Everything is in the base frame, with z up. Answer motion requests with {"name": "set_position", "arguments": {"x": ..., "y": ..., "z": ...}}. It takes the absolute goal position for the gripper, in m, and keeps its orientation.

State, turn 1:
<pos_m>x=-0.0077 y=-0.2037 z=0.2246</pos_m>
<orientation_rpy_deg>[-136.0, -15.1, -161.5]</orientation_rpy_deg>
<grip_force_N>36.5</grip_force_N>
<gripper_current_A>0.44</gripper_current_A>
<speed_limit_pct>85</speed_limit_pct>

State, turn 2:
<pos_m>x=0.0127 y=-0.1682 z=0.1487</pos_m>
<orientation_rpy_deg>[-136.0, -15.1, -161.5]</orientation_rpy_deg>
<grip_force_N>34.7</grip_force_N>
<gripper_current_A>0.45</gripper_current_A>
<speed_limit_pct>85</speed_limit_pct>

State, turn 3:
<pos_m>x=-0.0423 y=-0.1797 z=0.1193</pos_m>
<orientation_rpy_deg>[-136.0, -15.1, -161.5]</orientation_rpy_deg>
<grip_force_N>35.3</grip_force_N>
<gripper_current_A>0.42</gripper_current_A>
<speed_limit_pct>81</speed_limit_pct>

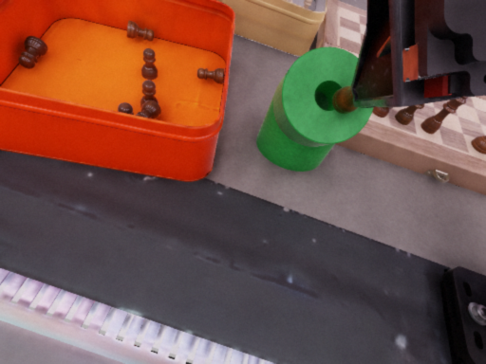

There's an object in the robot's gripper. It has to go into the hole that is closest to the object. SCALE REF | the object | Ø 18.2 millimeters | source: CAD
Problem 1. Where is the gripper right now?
x=-0.0423 y=-0.1797 z=0.1193

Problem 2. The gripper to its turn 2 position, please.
{"name": "set_position", "arguments": {"x": 0.0127, "y": -0.1682, "z": 0.1487}}
